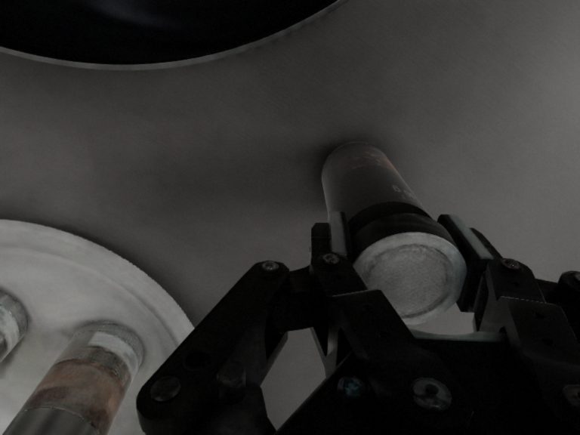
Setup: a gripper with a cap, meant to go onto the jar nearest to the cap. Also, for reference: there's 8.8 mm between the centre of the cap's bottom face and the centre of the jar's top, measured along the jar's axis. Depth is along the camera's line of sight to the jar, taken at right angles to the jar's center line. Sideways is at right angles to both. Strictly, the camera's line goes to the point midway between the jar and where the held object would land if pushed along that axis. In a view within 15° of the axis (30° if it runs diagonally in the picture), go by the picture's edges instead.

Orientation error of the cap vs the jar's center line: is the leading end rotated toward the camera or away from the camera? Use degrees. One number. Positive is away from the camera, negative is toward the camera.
-5

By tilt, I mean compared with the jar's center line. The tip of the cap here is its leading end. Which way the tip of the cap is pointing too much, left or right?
It points too much to the right.

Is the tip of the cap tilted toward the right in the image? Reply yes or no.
yes
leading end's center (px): (398, 261)
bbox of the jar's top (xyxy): [336, 201, 440, 292]
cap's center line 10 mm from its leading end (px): (404, 278)
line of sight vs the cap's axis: 39 deg
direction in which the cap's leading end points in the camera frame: [0.02, -0.50, 0.86]
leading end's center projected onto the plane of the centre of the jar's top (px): (393, 249)
